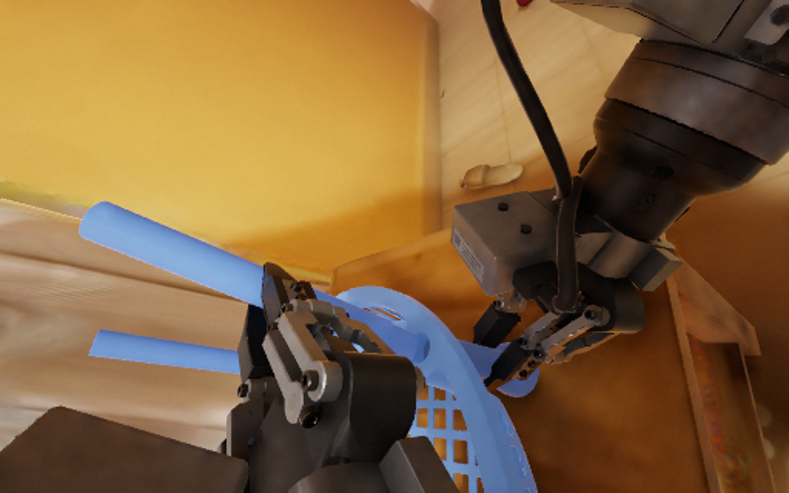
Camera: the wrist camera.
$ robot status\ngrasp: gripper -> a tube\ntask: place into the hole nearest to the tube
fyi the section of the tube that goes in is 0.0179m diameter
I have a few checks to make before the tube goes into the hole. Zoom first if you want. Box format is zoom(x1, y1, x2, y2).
zoom(330, 270, 490, 430)
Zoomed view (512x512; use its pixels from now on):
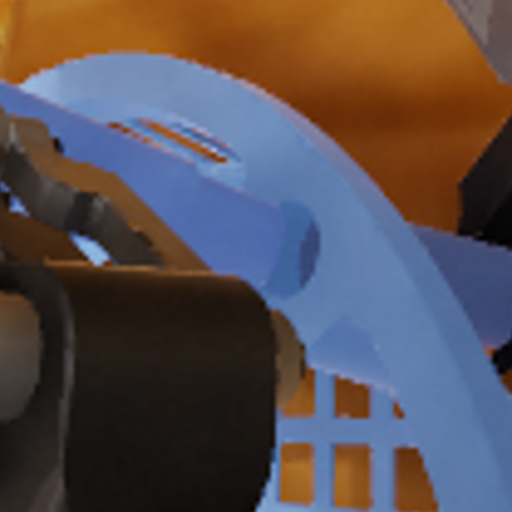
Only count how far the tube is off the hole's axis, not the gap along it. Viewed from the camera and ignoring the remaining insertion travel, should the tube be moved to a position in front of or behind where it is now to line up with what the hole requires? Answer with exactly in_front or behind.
in_front
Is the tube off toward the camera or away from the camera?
away from the camera
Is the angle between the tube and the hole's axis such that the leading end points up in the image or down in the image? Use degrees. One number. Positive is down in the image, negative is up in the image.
9
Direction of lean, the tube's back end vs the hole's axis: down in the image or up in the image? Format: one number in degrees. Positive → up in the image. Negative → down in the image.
9
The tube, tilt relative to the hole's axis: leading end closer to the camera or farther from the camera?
closer
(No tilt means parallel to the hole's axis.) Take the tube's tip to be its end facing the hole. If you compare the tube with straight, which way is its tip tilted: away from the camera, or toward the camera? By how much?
Toward the camera, 18 degrees
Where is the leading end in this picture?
[264, 250]
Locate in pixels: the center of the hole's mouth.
[285, 249]
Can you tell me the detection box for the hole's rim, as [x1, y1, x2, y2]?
[254, 200, 318, 298]
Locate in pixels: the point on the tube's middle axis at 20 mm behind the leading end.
[174, 214]
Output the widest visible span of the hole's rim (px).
99 px
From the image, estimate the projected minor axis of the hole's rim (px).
63 px
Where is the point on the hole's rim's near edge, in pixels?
[318, 256]
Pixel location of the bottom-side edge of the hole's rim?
[276, 298]
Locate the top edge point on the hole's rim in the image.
[294, 200]
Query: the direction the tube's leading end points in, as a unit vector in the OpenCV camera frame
[0.88, 0.42, 0.23]
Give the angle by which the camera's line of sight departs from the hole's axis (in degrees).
49°
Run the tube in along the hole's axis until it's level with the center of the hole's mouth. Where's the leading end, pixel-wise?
[276, 253]
